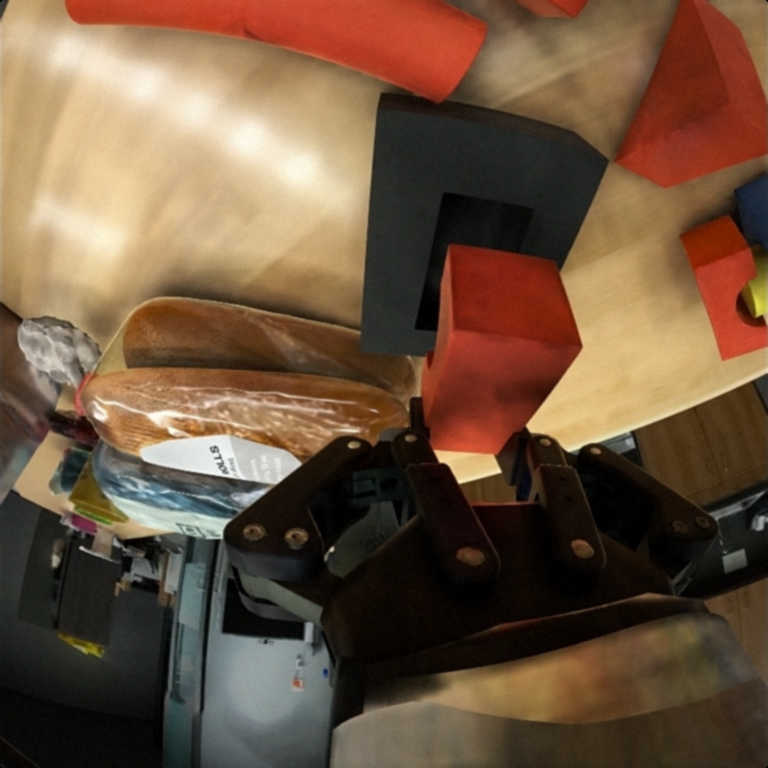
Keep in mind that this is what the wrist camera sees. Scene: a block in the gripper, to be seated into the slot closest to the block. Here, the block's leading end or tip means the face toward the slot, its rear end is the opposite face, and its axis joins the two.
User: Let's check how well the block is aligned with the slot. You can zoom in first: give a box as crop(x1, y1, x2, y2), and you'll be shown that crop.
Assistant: crop(358, 30, 768, 440)
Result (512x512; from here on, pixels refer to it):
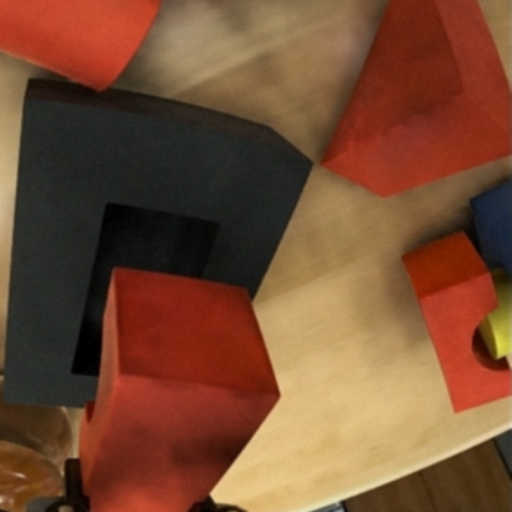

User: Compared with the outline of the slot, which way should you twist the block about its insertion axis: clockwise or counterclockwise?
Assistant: Twist it clockwise.

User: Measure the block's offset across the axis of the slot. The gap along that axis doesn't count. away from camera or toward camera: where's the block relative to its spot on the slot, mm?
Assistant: away from camera, 3.3 mm

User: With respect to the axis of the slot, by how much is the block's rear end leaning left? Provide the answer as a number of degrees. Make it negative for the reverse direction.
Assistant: 4

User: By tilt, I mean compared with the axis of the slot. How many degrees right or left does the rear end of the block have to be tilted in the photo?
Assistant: 4° right.

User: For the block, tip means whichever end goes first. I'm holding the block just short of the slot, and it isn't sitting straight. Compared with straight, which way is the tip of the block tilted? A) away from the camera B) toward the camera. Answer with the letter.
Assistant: B

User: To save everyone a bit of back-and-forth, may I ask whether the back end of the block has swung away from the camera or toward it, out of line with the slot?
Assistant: Away

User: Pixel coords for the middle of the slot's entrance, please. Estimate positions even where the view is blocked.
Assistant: (138, 305)

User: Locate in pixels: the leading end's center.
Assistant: (151, 369)

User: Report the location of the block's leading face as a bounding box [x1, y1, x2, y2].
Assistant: [79, 264, 246, 439]

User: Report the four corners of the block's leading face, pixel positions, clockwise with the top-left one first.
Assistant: (113, 264), (246, 286), (173, 439), (79, 430)

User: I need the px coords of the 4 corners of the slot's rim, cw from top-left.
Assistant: (106, 202), (221, 223), (158, 382), (70, 374)

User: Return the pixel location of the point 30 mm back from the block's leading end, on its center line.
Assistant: (157, 450)

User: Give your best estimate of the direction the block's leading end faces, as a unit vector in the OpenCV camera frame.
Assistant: [0.09, -0.84, 0.54]

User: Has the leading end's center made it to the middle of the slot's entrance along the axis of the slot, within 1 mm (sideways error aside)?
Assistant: No

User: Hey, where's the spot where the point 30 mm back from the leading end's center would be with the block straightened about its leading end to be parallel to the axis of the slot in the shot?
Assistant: (164, 447)

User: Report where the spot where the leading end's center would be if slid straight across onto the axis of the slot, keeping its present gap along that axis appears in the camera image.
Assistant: (149, 362)

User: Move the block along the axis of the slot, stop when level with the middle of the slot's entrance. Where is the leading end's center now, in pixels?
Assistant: (139, 312)
